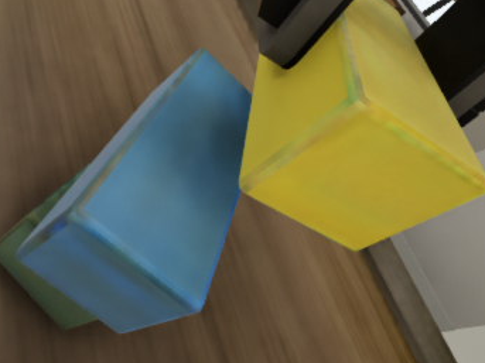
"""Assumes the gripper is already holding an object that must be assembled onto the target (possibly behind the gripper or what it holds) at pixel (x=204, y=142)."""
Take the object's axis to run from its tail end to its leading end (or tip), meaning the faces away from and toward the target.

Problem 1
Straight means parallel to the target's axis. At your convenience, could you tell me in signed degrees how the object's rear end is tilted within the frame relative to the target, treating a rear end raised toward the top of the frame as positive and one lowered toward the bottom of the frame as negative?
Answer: +7°
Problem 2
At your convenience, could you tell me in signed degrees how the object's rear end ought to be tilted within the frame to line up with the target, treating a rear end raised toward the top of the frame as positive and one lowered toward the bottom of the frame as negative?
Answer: -7°
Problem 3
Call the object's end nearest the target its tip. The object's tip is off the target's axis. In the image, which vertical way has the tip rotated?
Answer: Down
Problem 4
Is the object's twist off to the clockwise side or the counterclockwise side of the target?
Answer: counterclockwise
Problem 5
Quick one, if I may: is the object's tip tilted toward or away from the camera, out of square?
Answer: Away
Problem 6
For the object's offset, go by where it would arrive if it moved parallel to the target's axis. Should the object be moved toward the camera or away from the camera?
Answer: toward the camera
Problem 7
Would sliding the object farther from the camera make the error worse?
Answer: Yes
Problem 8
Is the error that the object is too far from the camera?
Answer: Yes
